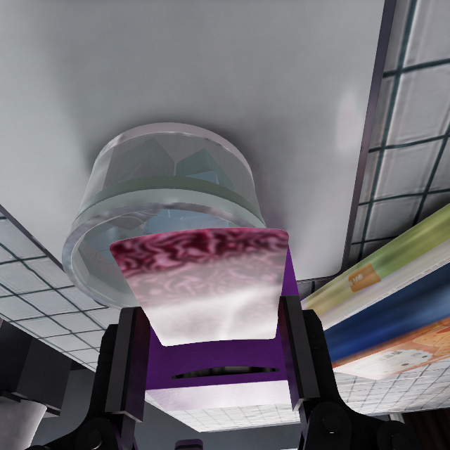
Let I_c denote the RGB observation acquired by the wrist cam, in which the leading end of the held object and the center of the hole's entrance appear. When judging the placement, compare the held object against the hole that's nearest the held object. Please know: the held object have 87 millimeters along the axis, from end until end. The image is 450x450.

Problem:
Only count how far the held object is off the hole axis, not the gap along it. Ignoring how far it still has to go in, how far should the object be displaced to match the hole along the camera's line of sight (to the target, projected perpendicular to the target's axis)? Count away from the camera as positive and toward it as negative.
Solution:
-2.9 mm

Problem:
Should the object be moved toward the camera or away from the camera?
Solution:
toward the camera

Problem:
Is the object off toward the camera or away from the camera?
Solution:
away from the camera
